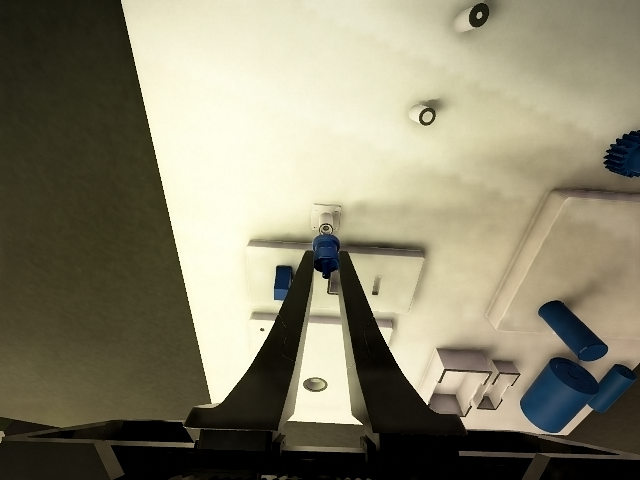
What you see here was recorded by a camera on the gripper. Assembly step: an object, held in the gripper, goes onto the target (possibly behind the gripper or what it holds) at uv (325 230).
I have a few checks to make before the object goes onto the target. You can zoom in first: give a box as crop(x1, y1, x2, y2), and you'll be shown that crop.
crop(270, 220, 370, 320)
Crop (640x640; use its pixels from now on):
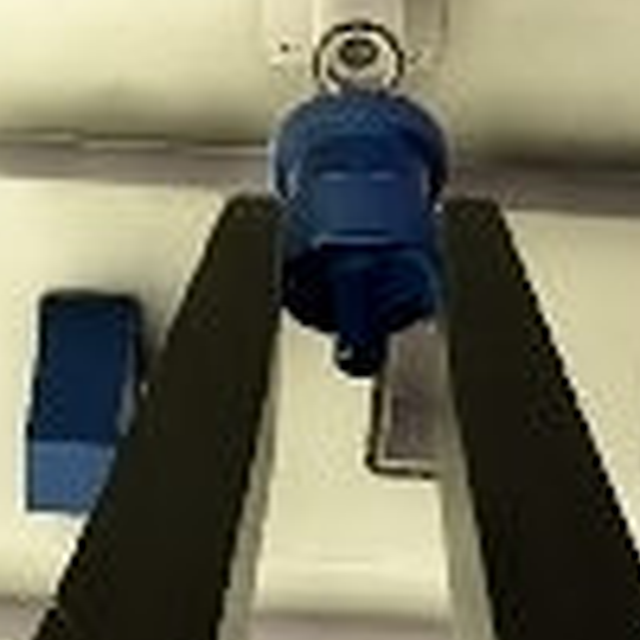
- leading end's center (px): [359, 147]
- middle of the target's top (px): [358, 64]
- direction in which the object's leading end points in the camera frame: [0.01, -0.72, 0.69]
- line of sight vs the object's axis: 47 deg
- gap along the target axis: 18.4 mm
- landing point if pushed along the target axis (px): [358, 42]
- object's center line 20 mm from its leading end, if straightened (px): [359, 290]
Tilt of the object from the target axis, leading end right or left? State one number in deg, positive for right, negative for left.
0
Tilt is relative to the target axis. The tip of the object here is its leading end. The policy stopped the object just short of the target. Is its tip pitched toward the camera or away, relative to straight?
Its tip is pitched toward the camera.
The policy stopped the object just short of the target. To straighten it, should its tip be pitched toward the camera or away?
Its tip should be pitched away from the camera.
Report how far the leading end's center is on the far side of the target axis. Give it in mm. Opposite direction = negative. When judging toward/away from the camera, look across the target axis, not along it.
-2.2
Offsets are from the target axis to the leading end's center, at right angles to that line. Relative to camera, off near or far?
Near
